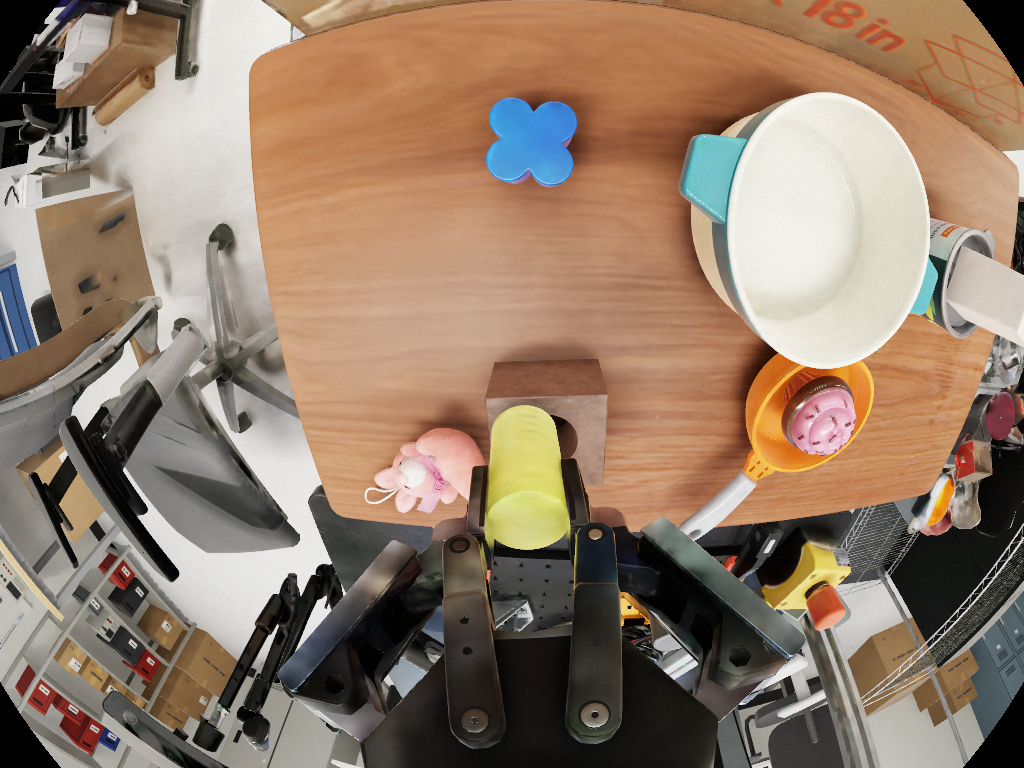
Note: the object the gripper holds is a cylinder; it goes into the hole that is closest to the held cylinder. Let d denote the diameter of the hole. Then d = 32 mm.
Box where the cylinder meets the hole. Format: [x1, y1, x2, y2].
[440, 340, 650, 550]
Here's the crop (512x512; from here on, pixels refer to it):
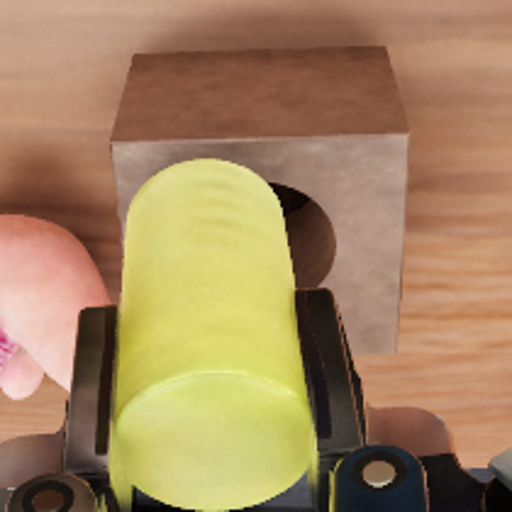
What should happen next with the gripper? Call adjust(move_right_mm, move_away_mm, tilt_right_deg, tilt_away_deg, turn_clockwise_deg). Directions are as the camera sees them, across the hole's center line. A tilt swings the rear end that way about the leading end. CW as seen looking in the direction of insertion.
adjust(10.7, 11.3, -4, 0, 0)
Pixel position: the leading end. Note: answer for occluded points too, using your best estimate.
[204, 225]
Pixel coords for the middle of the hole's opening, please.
[258, 248]
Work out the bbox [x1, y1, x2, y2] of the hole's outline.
[180, 181, 336, 309]
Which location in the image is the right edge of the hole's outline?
[336, 251]
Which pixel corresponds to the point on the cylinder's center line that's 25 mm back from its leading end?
[209, 307]
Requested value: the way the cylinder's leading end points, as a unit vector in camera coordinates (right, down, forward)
[0.00, -0.46, 0.89]
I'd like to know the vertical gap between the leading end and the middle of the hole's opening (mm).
9
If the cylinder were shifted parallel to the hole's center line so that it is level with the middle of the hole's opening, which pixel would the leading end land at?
[207, 199]
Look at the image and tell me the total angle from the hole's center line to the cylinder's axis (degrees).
4
